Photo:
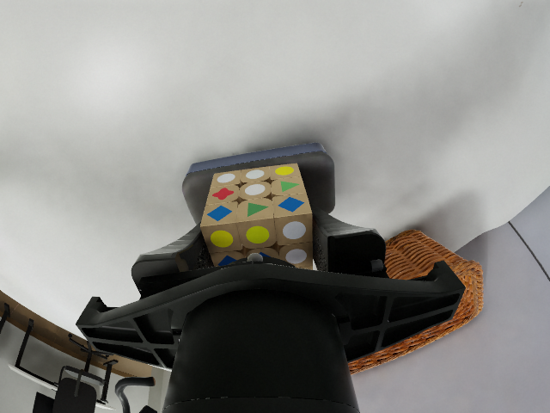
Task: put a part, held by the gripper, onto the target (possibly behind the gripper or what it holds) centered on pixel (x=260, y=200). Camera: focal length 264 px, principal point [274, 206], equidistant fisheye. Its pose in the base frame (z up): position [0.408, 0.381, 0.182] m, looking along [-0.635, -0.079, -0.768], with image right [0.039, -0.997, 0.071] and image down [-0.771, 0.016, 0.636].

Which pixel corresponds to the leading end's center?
[260, 202]
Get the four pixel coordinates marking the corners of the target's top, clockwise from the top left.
[178, 185], [333, 159], [334, 214], [201, 235]
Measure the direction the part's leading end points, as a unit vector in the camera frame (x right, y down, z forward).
[-0.05, -0.57, 0.82]
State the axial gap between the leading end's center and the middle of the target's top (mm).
5.6 mm
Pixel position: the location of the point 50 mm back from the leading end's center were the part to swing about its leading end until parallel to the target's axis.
[263, 257]
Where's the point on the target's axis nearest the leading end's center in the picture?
[260, 205]
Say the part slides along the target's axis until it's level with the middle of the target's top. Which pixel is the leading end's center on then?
[260, 197]
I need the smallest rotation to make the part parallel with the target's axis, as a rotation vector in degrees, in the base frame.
[1, -5, 0]
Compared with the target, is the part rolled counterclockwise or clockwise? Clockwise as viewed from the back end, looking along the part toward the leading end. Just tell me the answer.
Clockwise
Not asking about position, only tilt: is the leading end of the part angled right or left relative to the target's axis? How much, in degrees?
Right, 1.0°
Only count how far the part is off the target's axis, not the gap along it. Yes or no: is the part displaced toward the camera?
Yes
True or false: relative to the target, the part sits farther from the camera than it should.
False
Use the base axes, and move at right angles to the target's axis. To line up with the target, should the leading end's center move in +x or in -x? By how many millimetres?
-x, 2.5 mm
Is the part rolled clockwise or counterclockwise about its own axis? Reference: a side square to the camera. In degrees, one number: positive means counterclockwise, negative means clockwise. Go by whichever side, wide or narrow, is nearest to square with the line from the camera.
+7.0
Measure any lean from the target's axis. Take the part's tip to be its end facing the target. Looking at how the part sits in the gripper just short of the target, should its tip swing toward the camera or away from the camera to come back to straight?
Its tip should swing 4.8° toward the camera.
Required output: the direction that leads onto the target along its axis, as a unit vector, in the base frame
[0.00, 0.00, -1.00]
